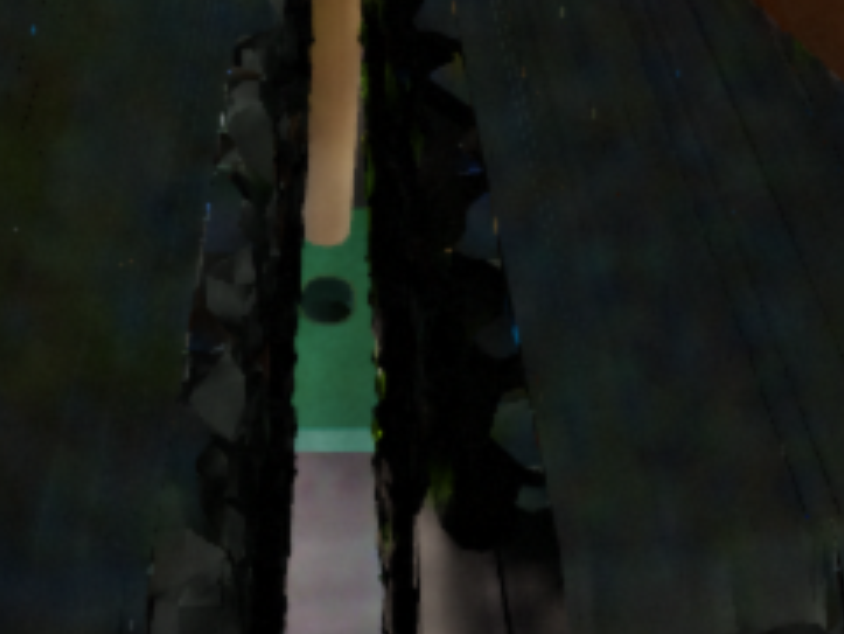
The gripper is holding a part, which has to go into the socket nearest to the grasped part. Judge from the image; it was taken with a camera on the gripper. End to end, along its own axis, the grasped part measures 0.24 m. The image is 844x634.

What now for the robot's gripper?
Shift the part 3.9 mm closer to the camera. Then guide it straight in.
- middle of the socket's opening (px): (327, 300)
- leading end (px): (325, 224)
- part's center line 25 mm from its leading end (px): (327, 148)
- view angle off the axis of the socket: 19°
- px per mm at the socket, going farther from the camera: 6.2
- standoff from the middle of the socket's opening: 21.1 mm
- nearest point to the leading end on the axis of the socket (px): (328, 250)
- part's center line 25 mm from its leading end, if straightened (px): (327, 147)
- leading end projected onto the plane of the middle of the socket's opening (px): (324, 276)
